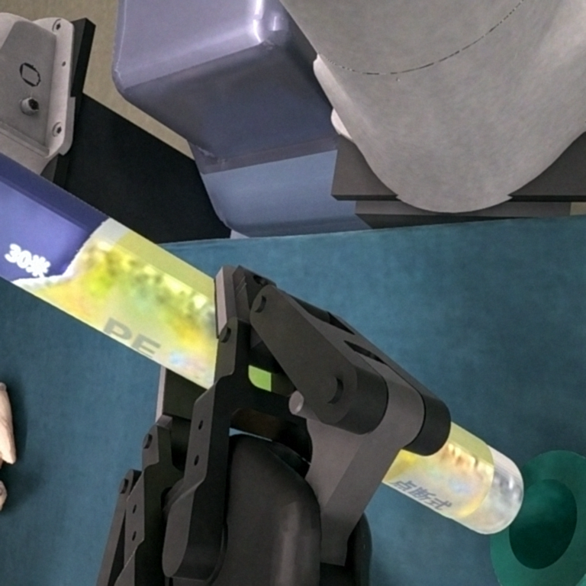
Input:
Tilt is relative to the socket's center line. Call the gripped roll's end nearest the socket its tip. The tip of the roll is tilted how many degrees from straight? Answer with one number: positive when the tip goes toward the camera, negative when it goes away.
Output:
-11.5°
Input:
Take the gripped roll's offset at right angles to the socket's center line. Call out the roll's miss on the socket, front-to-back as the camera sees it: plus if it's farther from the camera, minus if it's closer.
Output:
+15.1 mm
